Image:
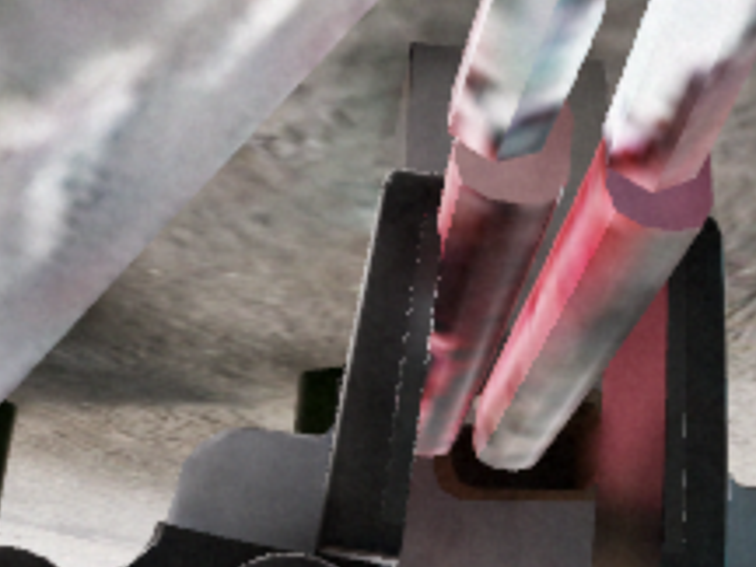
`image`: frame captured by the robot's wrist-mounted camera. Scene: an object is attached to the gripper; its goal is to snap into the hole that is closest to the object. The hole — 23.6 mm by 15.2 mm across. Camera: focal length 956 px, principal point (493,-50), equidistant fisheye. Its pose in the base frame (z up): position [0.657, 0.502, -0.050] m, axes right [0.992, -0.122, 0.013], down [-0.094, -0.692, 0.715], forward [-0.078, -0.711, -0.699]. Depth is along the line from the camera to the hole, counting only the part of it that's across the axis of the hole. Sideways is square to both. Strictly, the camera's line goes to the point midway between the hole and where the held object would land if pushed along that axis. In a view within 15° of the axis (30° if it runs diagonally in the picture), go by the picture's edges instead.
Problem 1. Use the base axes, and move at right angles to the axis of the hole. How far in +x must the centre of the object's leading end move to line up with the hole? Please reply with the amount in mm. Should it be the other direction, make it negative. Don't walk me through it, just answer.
10.8
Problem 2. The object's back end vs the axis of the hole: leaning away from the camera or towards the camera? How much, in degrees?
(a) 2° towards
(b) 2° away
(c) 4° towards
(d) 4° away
d
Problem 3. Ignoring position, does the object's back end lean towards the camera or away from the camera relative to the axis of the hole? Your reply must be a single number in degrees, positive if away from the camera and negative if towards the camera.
4
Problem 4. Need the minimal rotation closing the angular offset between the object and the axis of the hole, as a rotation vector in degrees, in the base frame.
[5, -1, 1]
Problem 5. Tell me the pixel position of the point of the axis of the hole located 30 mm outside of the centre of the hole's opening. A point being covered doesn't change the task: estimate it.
(580,382)
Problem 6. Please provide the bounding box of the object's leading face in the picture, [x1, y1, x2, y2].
[388, 367, 545, 470]
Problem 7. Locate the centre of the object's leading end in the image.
(468,418)
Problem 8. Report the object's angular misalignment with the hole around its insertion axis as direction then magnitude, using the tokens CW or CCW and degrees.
CW 7
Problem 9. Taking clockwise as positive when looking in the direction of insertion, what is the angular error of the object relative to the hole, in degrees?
7°
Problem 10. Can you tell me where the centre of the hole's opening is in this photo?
(529,442)
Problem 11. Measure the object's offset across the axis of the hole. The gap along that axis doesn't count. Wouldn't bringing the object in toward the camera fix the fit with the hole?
No
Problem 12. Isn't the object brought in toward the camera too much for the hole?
Yes
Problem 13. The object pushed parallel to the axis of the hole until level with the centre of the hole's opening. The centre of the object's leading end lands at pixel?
(455,440)
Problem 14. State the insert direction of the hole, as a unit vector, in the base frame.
[-0.30, -0.96, 0.00]
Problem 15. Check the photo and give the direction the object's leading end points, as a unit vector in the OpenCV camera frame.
[-0.19, 0.75, 0.64]
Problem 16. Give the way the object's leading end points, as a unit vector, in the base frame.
[-0.30, -0.95, 0.09]
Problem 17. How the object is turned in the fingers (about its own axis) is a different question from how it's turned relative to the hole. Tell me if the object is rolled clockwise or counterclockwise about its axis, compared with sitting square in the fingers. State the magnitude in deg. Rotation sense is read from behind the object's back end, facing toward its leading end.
0°
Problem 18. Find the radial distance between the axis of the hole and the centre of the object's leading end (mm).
11.3 mm
